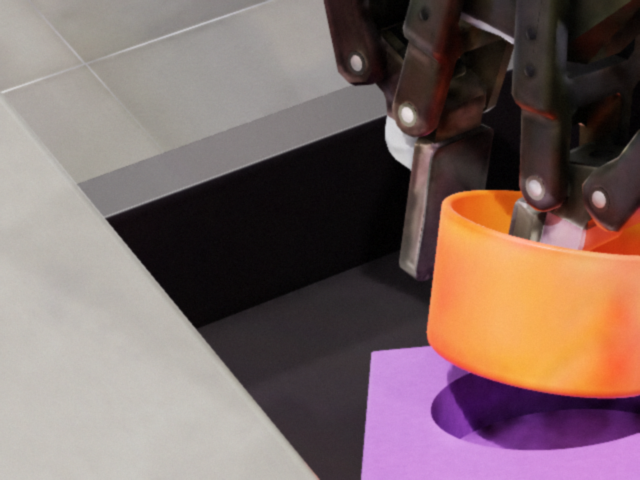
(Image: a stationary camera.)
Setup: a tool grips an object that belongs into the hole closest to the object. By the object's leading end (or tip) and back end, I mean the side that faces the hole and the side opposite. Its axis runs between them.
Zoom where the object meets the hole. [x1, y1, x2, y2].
[250, 90, 640, 480]
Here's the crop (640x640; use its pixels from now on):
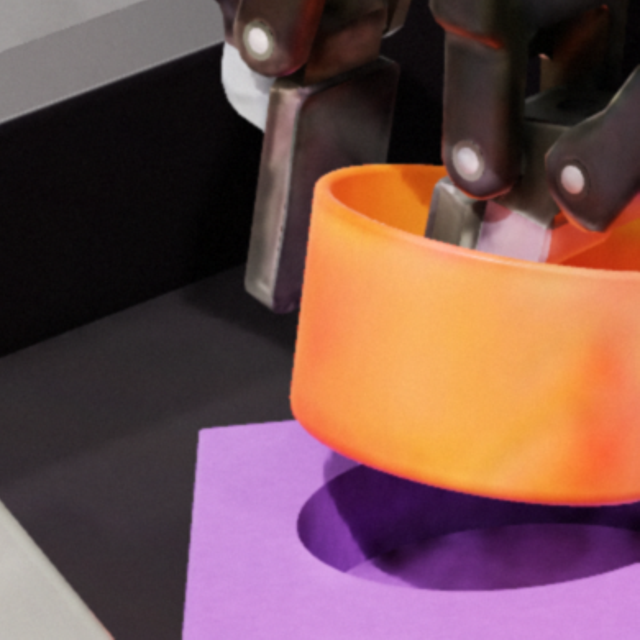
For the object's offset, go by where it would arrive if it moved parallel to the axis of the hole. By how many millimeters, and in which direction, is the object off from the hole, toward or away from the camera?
4 mm away from the camera
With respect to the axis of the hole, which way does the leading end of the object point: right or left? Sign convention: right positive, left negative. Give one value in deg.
-15
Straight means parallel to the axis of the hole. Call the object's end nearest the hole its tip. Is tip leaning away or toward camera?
toward
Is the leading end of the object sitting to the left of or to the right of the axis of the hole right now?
Left
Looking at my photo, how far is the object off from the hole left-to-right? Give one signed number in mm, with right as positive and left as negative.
-2 mm
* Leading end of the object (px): (484, 447)
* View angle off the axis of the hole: 68 degrees
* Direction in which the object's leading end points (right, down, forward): [-0.15, 0.96, 0.23]
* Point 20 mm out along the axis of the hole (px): (493, 375)
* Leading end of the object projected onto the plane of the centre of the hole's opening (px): (489, 496)
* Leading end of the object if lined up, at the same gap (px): (501, 456)
